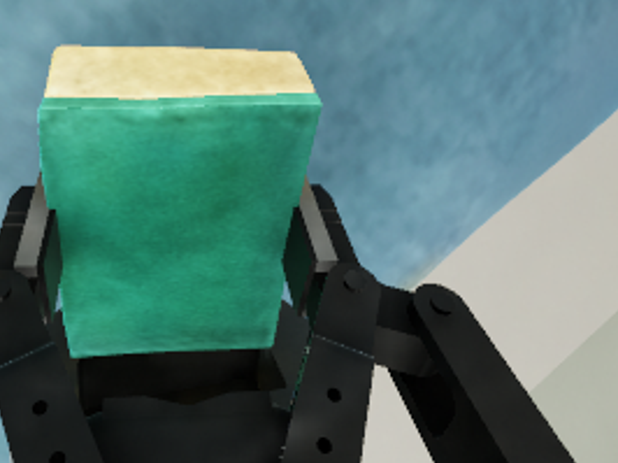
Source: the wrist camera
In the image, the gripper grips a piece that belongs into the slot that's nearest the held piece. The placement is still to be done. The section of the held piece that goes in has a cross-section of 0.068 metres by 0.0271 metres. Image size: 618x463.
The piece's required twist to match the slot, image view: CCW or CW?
CCW
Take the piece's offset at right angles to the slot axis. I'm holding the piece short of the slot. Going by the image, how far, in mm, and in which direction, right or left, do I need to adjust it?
3.8 mm, right
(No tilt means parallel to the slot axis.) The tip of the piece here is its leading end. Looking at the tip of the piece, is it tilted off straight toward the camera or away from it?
Away
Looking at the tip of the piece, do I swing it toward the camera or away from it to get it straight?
Toward
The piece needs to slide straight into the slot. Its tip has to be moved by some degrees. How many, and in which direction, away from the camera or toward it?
13 degrees, toward the camera.
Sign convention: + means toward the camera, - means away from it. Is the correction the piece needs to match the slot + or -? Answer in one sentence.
The correction is +.
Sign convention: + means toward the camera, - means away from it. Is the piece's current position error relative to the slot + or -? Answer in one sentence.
The error is -.
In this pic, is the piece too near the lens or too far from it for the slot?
Too far
